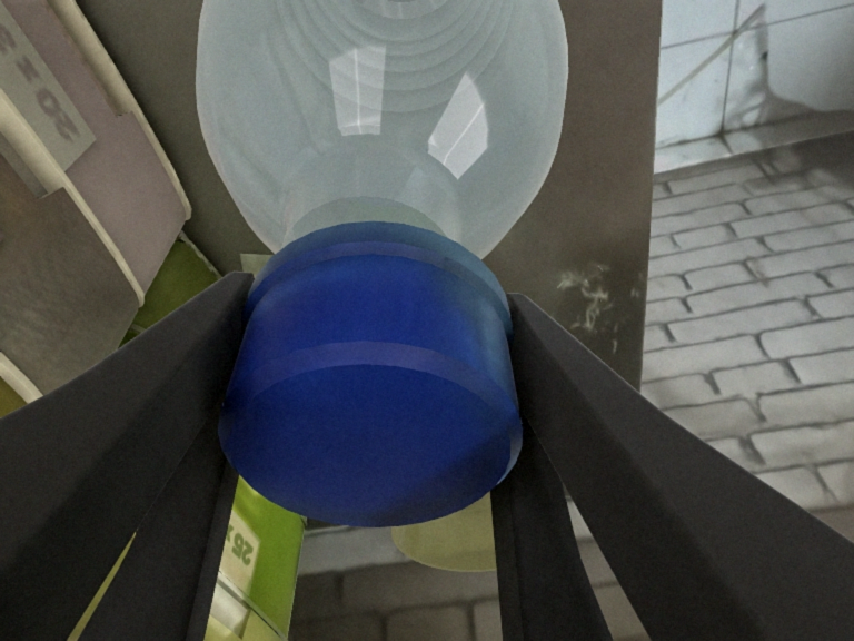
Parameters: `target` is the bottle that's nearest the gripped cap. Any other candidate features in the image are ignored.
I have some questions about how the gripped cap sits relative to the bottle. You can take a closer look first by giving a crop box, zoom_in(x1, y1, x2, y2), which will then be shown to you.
zoom_in(100, 90, 490, 480)
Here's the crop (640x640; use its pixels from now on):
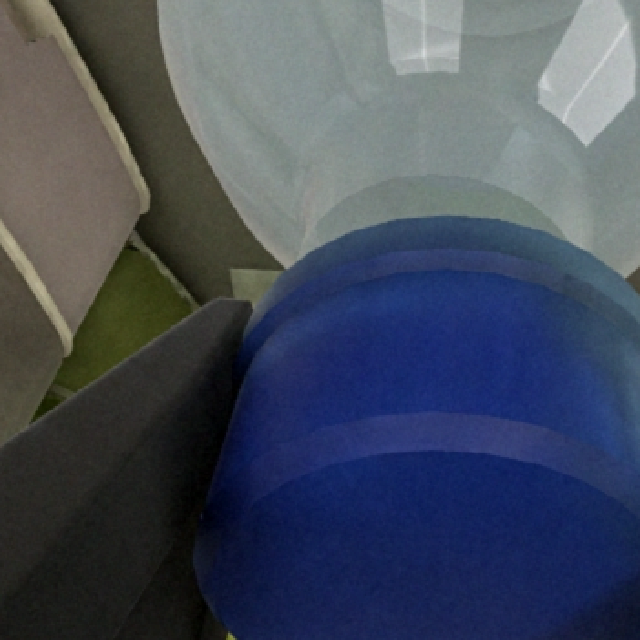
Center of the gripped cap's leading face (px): (458, 398)
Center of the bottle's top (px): (441, 304)
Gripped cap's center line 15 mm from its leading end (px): (449, 545)
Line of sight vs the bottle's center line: 38°
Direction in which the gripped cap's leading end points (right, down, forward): [-0.02, -0.68, 0.74]
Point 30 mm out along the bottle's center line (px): (416, 584)
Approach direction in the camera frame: [-0.02, -0.67, 0.74]
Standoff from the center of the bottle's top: 1.03 cm
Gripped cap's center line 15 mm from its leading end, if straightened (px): (449, 544)
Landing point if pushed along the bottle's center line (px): (462, 321)
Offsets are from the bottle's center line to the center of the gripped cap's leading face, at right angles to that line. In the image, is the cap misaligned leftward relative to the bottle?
No
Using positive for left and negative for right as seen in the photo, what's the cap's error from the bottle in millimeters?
-2.0 mm
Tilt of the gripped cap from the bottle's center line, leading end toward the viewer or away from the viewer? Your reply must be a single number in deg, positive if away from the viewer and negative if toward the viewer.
-1
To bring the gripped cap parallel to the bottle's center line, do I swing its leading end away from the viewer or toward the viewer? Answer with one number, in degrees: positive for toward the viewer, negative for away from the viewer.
-1
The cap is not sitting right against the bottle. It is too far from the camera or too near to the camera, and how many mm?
Too far from the camera, by 1.7 mm.
